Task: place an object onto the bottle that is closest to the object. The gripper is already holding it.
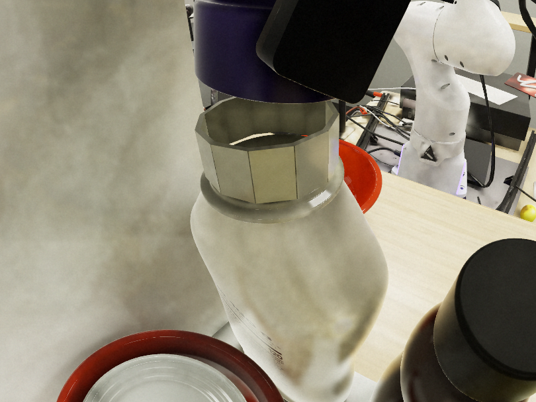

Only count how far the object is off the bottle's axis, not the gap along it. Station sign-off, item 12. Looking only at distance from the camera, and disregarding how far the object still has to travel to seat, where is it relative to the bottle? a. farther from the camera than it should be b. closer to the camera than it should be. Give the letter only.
a
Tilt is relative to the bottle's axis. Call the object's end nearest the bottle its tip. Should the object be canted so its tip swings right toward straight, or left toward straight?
Right
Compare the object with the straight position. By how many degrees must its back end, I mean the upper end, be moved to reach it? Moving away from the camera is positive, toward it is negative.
+4°
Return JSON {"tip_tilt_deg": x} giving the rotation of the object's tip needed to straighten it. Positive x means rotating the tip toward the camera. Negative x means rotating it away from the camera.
{"tip_tilt_deg": 4}
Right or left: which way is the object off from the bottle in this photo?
It's off to the right.
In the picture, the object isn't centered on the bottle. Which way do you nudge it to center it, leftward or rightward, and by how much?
Leftward, 4.5 mm
